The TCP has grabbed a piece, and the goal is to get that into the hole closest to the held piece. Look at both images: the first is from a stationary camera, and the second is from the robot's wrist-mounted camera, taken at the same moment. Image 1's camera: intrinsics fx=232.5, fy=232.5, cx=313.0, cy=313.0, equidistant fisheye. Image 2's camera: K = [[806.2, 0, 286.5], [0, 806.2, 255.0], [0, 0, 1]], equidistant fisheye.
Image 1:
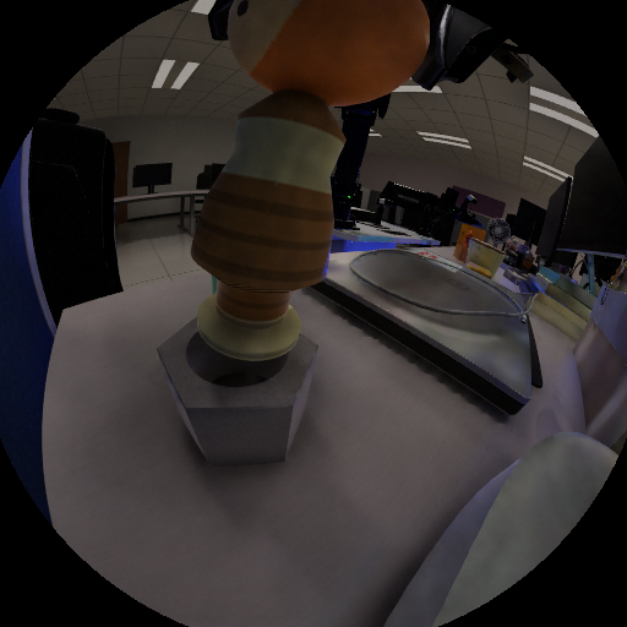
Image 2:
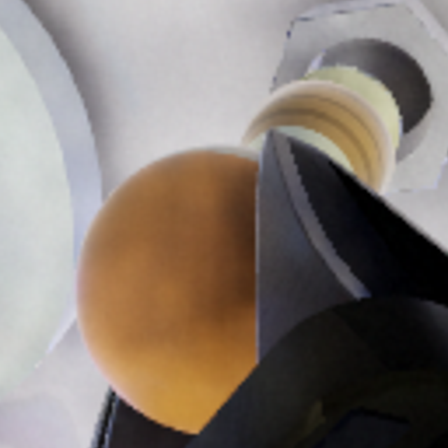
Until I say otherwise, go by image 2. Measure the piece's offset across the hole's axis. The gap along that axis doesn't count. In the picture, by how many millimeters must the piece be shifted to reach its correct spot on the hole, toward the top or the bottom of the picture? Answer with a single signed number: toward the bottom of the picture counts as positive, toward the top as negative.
-2.5 mm
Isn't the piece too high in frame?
No
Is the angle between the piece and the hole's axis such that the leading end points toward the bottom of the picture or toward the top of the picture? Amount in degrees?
4° up
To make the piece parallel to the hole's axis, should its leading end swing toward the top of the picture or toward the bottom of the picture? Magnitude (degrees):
4° down
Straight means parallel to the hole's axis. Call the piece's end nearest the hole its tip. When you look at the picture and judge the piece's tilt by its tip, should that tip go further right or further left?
The tip should go further left.
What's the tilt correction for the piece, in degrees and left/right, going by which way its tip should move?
6° left
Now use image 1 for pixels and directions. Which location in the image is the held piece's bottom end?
x=248, y=322
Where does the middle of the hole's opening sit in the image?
x=236, y=347
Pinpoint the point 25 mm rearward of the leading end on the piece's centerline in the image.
x=263, y=239
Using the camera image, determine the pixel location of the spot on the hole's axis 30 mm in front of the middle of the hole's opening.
x=235, y=259
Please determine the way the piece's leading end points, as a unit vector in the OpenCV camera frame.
[-0.27, 0.81, 0.52]
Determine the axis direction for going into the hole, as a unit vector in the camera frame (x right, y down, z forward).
[-0.15, 0.86, 0.49]
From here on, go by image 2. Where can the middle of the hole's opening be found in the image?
x=365, y=104
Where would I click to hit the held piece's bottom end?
x=340, y=124
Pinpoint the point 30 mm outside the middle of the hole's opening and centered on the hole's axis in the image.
x=352, y=134
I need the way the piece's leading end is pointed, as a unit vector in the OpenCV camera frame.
[0.29, -0.45, 0.85]
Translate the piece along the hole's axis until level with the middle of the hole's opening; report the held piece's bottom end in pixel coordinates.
x=346, y=113
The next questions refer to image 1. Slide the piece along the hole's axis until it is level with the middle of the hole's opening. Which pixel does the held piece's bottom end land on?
x=249, y=355
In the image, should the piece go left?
Yes
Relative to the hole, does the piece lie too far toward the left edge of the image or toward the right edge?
It lies too far toward the right edge.
